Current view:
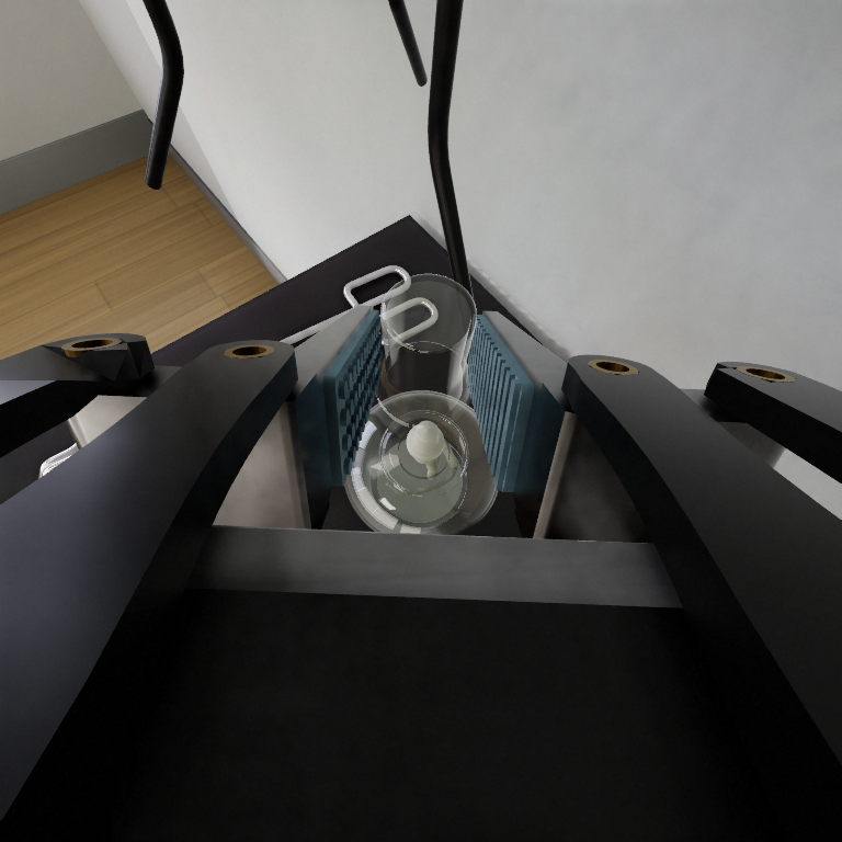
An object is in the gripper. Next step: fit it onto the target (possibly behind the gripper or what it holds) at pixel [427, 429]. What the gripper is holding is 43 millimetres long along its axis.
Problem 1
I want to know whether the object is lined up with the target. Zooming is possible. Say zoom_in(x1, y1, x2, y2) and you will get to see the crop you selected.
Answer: zoom_in(350, 320, 490, 460)
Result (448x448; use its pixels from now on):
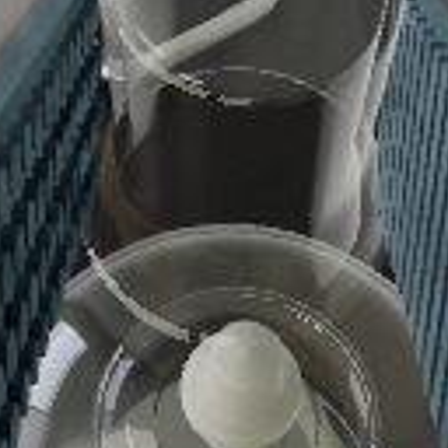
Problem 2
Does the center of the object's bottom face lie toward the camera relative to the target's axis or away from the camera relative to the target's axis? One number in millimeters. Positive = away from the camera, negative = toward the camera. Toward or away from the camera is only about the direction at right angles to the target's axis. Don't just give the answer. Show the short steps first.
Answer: Lower end at (237, 204), target at (247, 350)
Gap along the axis ≈ 31.3 mm
Pushed straight on, it lands at (228, 307)
Its miss has a component of 40.5 px away from the camera
Scale that way ≈ 6.94 px/mm
Offset = 40.5 / 6.94 = 5.8 mm
Final answer: 5.8
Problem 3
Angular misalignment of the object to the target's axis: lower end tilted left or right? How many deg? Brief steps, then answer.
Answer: Lower end at (237, 204)
30 mm back along its center line: (247, 43)
If it were straight, that would be at (252, 47)
The difference has a component of 5.3 px left
At about 11.68 px/mm, that's 5.3 / 11.68 = 0.5 mm
Its top leans asin(0.5 / 30) = 1° that way, so its lower end points right
Final answer: right, 1 degree
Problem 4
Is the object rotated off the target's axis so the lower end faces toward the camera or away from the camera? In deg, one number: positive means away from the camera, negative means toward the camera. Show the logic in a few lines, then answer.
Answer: If it were straight, the object would be seen about 27° from end-on
It's seen about 27° from end-on
Its top leans 27 - 27 = 0°
Final answer: 0
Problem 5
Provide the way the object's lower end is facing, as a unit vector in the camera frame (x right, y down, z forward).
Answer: [-0.02, 0.36, 0.93]
